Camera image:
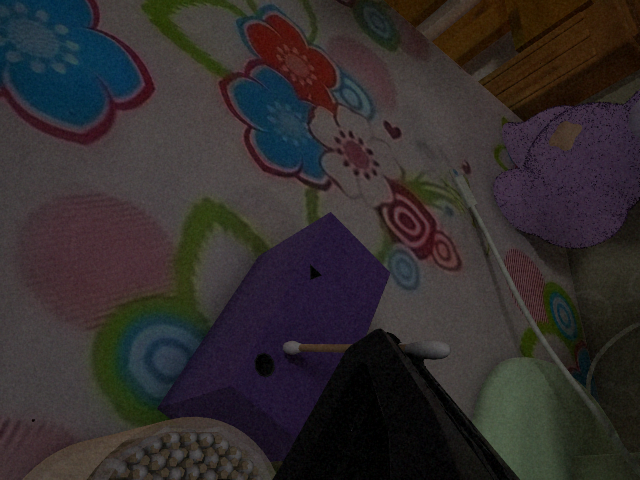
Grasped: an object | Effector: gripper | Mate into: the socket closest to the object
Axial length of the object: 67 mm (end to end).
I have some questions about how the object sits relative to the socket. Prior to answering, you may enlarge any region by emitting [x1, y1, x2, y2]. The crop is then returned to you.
[210, 280, 350, 420]
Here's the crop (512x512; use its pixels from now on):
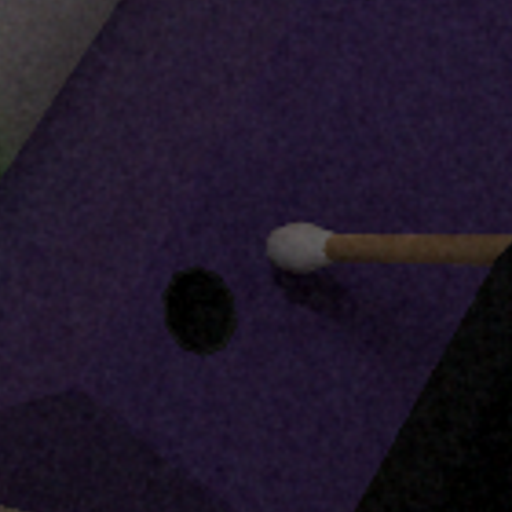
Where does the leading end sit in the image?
(275, 247)
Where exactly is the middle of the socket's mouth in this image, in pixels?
(200, 310)
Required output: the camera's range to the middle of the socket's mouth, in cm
16.2 cm
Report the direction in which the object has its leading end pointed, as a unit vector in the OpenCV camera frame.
[-0.56, 0.16, 0.81]
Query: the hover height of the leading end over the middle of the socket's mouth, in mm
4.9 mm
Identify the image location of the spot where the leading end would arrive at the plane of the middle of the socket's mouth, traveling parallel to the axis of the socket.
(242, 259)
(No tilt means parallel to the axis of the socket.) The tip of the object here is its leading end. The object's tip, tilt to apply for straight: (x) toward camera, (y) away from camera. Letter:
x
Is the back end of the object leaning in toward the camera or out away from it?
toward
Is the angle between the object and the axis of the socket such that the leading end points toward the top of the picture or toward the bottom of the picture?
Up
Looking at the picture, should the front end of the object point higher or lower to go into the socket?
lower
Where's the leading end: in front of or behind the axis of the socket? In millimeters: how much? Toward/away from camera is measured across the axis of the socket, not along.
Behind, 5.9 mm
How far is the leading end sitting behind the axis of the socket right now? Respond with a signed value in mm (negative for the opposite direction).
+5.9
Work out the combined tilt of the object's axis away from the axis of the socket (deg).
14°
